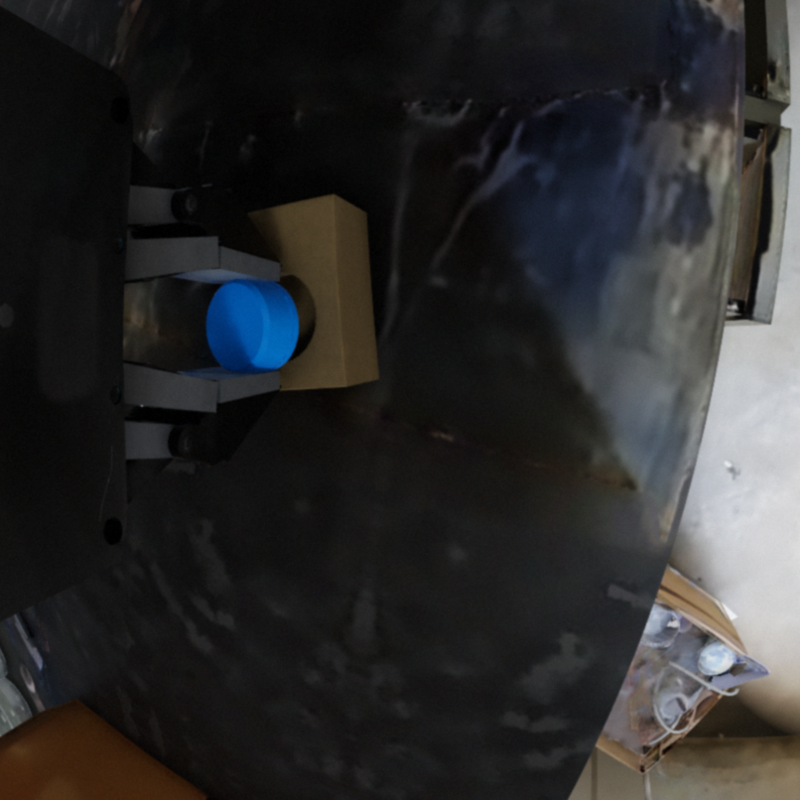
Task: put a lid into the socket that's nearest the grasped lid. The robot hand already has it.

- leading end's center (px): (265, 325)
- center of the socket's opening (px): (277, 317)
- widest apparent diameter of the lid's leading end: 89 px
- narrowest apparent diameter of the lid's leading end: 64 px
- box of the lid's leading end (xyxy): [235, 281, 299, 370]
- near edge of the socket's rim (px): (316, 318)
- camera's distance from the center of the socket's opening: 17.9 cm
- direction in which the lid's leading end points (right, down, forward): [0.31, 0.01, 0.95]
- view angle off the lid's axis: 43°
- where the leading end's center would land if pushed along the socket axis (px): (276, 326)
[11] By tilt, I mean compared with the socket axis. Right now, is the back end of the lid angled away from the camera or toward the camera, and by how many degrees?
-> Away from the camera, 8 degrees
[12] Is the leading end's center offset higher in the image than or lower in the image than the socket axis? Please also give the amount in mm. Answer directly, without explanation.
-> lower, 3 mm
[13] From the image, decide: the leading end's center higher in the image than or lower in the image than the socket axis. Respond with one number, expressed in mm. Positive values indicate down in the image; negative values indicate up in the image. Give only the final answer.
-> 3
